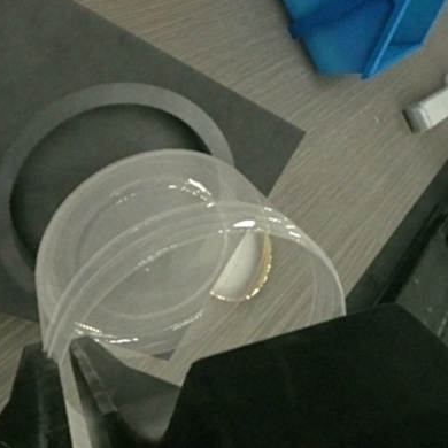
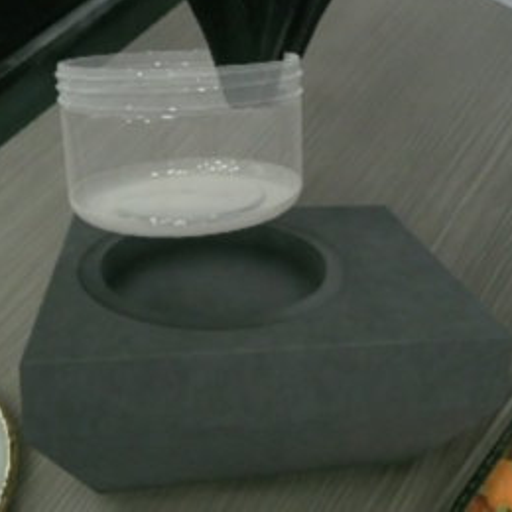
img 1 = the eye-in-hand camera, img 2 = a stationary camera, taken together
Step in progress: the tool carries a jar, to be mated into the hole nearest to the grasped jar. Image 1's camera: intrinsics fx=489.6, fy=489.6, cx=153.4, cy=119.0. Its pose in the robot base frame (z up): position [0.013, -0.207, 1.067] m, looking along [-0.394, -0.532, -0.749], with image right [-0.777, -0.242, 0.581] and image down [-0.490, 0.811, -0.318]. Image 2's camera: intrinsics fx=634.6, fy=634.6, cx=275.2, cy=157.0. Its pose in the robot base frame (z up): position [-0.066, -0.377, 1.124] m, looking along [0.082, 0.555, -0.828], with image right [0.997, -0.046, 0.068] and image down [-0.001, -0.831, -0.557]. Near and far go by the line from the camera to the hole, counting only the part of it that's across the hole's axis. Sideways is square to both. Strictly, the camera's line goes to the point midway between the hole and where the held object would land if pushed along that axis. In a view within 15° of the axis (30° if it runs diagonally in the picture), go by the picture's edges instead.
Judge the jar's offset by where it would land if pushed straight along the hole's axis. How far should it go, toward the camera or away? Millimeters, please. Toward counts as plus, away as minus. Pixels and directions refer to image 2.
+2 mm

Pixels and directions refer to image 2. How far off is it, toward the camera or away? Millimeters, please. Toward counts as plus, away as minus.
-2 mm

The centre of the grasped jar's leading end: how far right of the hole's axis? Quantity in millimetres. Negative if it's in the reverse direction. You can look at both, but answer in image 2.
-10

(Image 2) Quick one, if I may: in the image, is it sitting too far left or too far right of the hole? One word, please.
left

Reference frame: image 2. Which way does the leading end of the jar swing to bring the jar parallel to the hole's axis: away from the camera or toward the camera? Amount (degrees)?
Away, 3°

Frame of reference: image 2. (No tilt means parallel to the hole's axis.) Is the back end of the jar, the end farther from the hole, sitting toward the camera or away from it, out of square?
Away from it

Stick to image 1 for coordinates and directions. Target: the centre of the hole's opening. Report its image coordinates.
(120, 206)

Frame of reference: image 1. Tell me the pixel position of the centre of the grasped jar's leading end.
(153, 249)

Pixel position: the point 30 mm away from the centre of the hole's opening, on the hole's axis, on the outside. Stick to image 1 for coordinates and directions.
(138, 246)

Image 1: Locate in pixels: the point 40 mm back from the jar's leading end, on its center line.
(194, 331)

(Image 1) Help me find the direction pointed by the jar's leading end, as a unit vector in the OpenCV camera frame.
[-0.29, -0.34, 0.89]

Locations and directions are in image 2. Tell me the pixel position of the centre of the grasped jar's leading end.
(189, 203)

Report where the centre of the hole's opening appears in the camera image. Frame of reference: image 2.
(215, 260)

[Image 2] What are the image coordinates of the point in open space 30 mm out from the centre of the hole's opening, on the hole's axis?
(217, 183)

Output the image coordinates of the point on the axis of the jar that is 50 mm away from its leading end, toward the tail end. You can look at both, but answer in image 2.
(181, 64)

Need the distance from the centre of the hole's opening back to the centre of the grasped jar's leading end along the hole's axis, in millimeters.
22 mm

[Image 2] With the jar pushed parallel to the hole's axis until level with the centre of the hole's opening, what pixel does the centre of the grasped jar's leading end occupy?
(188, 258)

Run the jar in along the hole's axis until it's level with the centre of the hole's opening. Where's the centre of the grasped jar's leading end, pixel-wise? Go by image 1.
(138, 220)

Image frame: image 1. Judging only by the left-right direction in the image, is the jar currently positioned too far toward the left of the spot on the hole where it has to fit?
No

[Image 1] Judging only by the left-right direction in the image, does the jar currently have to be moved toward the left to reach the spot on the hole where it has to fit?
Yes
